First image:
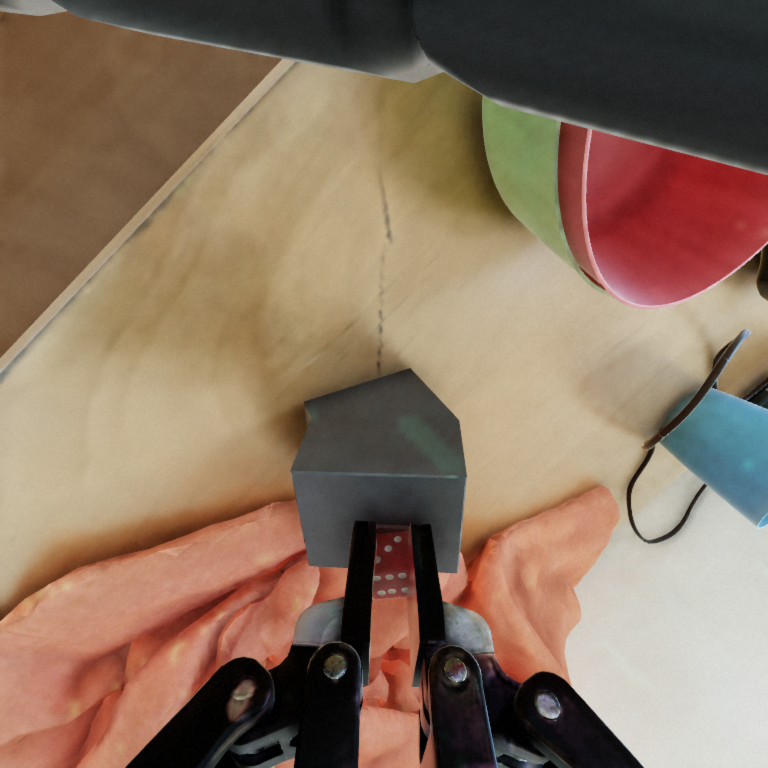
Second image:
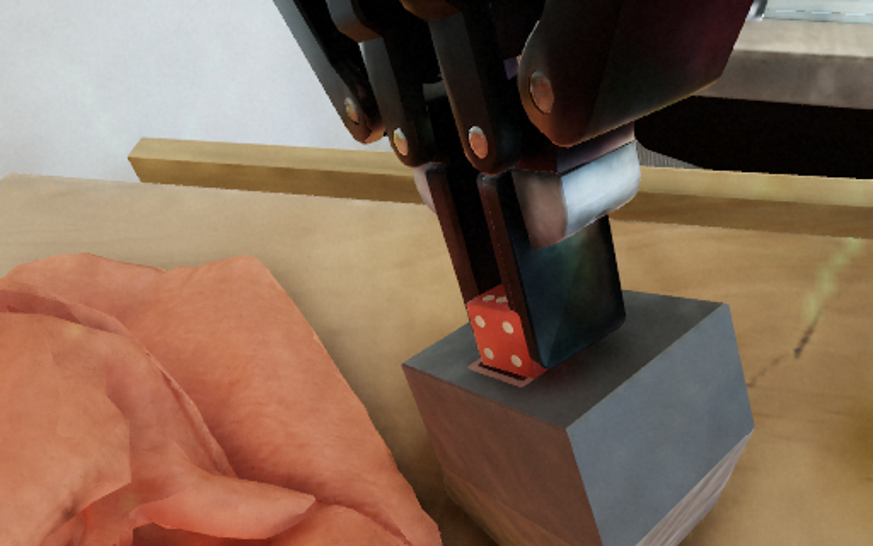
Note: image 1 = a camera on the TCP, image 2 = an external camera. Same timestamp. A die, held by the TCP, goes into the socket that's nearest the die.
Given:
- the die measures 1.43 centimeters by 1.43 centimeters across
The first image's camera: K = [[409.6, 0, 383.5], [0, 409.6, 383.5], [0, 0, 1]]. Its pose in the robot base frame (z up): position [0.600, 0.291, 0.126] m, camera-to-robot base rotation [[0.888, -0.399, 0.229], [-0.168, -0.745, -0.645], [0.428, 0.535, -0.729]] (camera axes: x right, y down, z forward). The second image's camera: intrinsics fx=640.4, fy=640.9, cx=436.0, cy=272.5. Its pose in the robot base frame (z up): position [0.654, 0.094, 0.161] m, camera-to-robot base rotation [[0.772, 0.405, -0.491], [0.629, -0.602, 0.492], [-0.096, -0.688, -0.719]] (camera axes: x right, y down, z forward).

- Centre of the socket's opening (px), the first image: (383, 543)
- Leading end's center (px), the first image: (390, 546)
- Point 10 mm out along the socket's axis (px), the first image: (380, 569)
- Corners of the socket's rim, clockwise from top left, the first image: (360, 527), (404, 529), (405, 558), (362, 556)
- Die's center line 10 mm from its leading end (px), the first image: (391, 572)
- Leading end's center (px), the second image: (530, 354)
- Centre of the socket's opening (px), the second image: (524, 354)
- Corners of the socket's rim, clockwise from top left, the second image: (476, 365), (526, 331), (575, 343), (522, 381)
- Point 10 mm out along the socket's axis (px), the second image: (510, 312)
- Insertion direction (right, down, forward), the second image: [0.32, 0.90, 0.30]
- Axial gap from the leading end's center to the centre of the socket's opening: 1 mm
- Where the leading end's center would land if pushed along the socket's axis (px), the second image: (531, 358)
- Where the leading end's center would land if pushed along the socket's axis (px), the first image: (390, 544)
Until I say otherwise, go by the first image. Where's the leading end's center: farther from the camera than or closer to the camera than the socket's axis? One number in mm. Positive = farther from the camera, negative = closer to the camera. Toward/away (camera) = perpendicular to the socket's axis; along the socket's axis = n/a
0
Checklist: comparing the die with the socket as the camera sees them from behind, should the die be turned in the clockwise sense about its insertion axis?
Yes
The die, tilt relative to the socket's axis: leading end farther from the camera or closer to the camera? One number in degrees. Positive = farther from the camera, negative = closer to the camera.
+1
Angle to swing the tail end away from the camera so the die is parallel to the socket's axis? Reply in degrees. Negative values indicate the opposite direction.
+1
